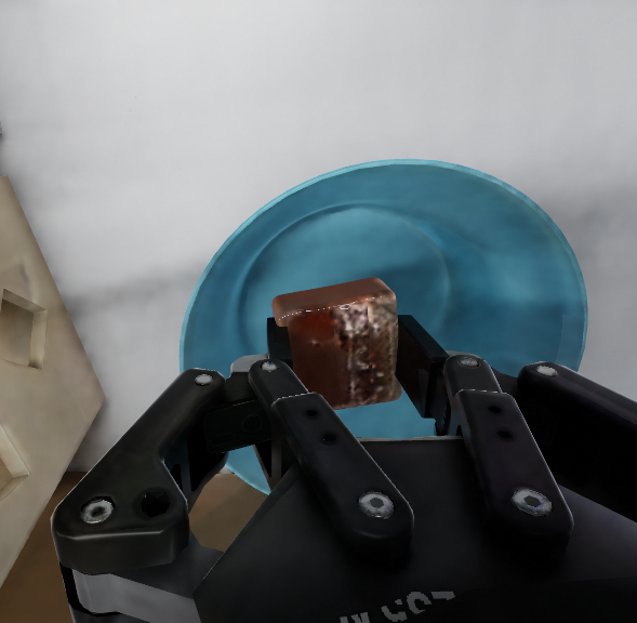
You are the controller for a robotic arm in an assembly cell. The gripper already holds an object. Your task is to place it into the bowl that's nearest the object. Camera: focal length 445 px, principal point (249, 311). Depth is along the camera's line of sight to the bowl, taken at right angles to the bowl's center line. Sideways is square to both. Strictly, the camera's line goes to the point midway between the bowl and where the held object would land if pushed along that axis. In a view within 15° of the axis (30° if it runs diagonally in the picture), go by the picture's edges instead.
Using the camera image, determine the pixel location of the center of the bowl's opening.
(378, 367)
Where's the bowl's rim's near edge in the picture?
(300, 187)
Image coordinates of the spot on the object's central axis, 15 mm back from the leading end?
(337, 354)
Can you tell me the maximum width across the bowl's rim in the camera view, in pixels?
403 px
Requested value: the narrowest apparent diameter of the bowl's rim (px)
337 px
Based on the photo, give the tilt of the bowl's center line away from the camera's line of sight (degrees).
33°
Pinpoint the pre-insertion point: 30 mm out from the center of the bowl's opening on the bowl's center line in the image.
(398, 407)
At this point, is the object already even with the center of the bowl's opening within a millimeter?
no
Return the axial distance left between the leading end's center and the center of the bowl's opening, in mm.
13 mm
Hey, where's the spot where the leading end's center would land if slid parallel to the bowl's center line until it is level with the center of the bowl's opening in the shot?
(325, 325)
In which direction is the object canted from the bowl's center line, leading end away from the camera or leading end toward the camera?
away
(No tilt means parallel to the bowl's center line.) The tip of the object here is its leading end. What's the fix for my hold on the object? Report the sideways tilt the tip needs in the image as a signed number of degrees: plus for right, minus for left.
2°
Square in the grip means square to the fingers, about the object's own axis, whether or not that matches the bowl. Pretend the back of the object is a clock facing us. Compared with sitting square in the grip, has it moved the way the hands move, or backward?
It has moved backward, 9°.
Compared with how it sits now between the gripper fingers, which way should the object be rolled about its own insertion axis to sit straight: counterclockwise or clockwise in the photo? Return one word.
clockwise
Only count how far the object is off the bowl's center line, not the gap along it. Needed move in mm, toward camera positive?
-29 mm
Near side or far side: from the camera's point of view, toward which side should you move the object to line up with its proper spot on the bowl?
Far side
